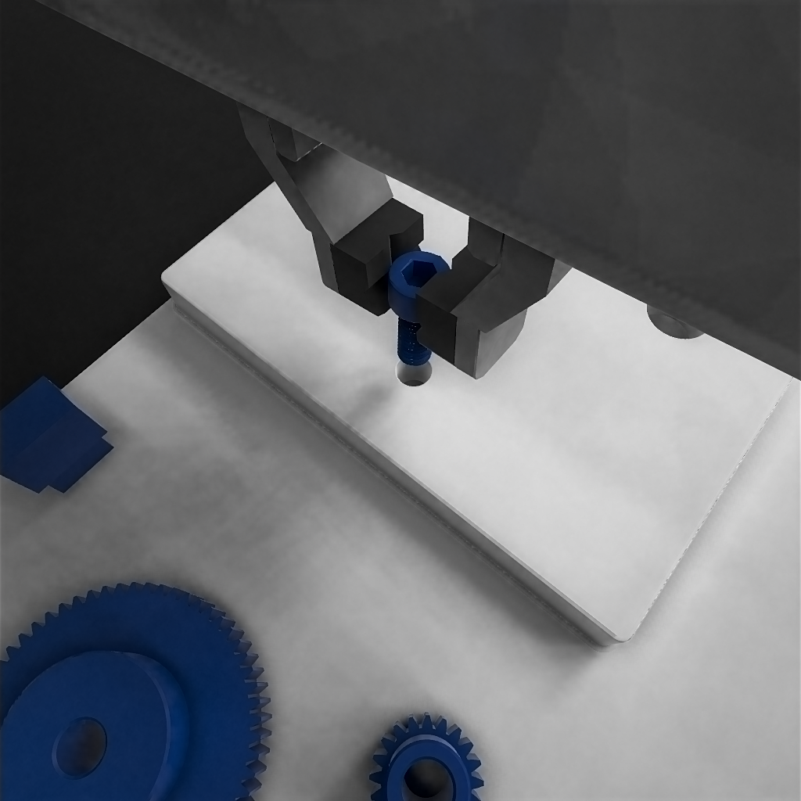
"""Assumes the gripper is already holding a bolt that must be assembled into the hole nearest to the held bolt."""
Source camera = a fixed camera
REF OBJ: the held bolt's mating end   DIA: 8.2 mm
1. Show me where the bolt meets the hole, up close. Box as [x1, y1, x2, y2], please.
[330, 270, 510, 450]
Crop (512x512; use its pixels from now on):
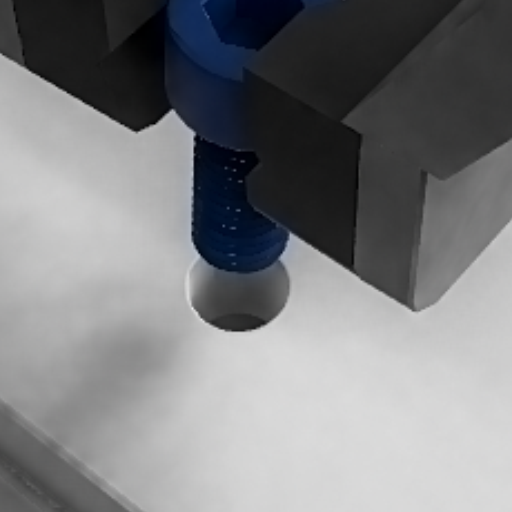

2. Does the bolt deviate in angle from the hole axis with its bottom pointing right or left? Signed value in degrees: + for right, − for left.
-2

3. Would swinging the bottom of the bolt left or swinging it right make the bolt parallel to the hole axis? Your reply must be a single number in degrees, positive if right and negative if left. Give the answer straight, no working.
2

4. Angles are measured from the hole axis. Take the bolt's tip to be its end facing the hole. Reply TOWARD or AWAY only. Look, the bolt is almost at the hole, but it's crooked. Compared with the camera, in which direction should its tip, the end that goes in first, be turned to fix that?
AWAY

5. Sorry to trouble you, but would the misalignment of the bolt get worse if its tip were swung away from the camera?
No

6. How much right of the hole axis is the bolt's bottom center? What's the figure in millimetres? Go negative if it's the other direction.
0

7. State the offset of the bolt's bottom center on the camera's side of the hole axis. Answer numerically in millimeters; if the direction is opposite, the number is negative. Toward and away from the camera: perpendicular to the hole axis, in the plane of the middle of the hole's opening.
0
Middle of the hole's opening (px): [237, 285]
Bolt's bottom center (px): [240, 236]
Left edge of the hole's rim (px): [187, 285]
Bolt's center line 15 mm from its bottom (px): [248, 126]
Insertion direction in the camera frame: [0.02, 0.43, 0.90]
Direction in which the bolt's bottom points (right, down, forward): [-0.02, 0.49, 0.87]
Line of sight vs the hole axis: 28 degrees
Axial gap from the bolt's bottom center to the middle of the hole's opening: 9 mm
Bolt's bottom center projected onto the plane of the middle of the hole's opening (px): [240, 289]
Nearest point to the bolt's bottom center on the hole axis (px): [237, 233]
